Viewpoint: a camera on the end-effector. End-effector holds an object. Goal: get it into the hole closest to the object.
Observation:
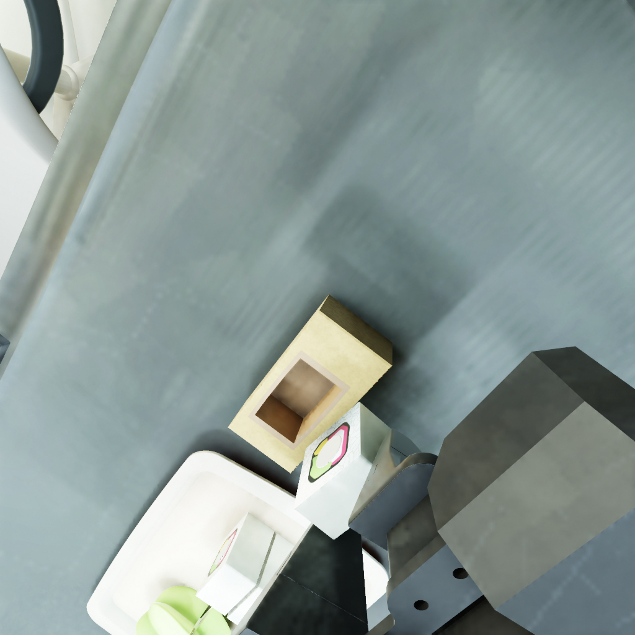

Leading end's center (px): [348, 439]
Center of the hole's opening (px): [296, 402]
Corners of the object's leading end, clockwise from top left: [305, 448], [359, 400], [393, 429], [337, 474]
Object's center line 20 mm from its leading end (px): [347, 468]
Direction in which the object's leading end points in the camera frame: [0.10, -0.32, 0.94]
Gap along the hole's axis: 3.5 mm
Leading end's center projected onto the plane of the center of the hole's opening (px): [349, 434]
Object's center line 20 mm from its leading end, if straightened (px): [343, 468]
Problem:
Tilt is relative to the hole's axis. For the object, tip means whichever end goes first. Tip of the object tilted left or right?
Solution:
Left
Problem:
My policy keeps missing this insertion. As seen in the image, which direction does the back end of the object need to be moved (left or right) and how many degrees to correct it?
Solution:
Left, 4.7 degrees
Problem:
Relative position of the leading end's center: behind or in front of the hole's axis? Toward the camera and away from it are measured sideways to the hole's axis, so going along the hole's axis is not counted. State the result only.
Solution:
Behind
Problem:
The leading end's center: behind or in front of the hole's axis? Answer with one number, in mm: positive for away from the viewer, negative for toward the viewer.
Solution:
8.0
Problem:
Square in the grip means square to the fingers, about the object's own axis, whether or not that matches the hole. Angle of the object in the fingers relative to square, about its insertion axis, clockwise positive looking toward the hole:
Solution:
+7.8°
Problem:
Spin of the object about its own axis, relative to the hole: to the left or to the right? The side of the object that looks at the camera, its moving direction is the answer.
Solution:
Right
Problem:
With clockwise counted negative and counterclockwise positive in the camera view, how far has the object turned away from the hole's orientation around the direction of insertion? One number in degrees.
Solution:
-6.0°
